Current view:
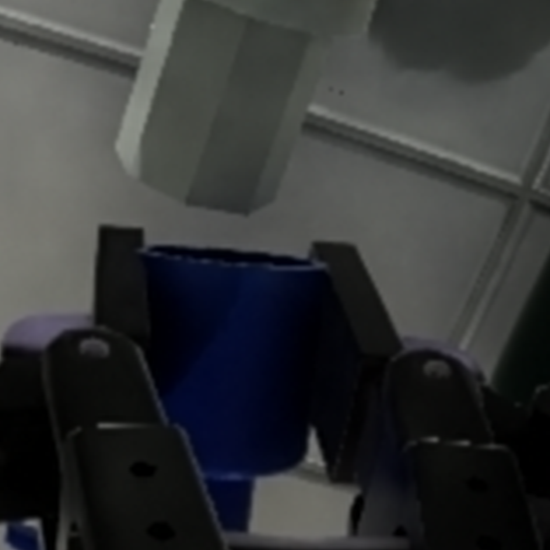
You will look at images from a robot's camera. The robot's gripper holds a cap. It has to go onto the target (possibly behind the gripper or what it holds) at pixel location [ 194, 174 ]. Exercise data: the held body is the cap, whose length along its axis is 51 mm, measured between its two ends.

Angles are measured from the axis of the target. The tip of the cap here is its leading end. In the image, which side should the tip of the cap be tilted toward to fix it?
Right

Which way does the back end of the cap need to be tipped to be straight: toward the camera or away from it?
The back end needs to be tipped away from the camera.

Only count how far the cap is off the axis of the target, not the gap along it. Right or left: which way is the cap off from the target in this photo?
It's off to the right.
